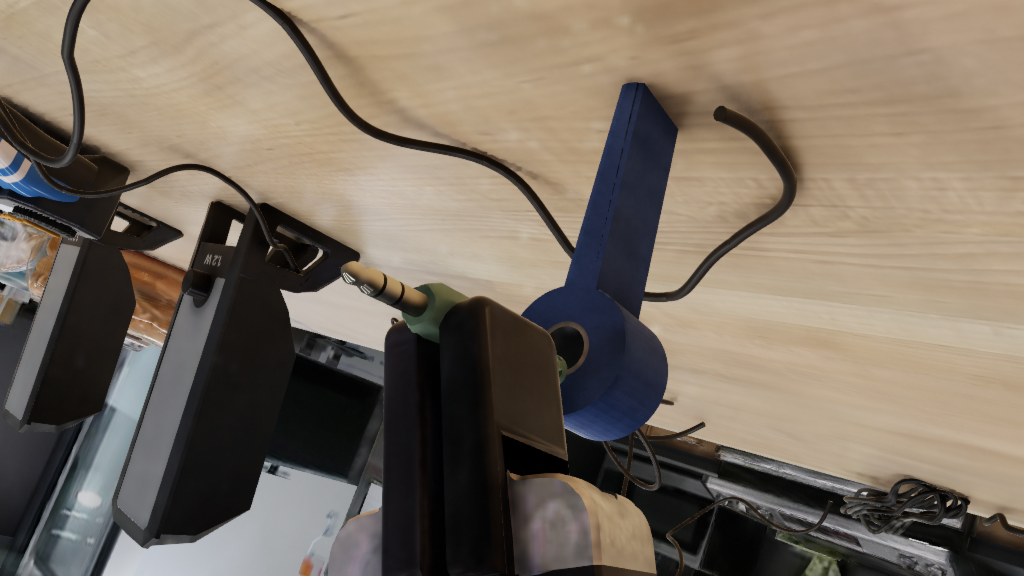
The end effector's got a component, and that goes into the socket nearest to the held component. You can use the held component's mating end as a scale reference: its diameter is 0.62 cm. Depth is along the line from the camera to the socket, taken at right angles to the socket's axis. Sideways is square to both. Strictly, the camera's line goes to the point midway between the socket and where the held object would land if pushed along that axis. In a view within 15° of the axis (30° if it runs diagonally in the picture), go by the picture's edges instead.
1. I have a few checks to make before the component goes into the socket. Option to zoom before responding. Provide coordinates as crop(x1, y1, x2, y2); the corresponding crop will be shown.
crop(510, 320, 670, 480)
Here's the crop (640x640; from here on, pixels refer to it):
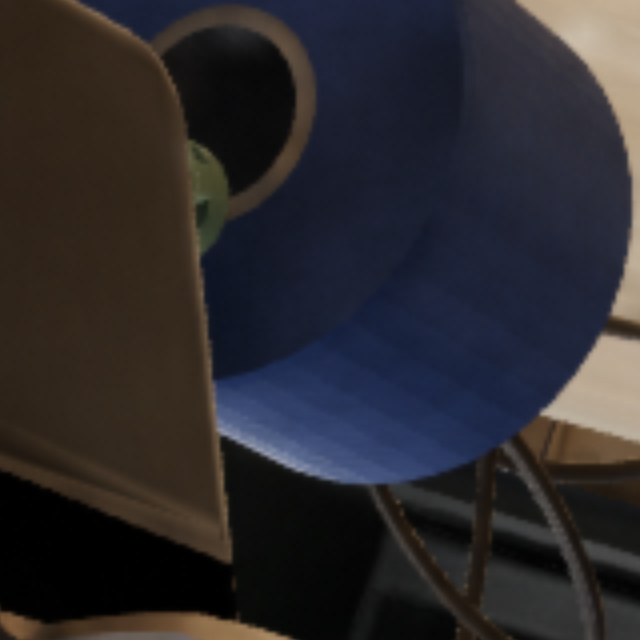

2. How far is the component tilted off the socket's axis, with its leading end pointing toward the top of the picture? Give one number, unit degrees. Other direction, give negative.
2.5

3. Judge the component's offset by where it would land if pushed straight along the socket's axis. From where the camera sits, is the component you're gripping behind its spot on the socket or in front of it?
In front

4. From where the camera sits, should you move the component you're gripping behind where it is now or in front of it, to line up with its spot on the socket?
Behind

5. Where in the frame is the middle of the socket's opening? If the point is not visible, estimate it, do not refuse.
[212, 114]

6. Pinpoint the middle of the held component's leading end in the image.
[173, 206]

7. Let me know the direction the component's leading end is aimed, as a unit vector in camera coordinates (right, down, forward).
[0.55, 0.33, 0.77]

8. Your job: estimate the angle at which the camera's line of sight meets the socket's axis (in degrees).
34.8 deg

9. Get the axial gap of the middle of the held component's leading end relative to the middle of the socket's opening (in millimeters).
3.2 mm

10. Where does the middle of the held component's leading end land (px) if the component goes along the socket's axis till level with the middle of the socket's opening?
[208, 227]

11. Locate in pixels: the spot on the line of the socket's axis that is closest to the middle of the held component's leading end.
[177, 91]

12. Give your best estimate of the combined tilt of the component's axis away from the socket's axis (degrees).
2.5 deg
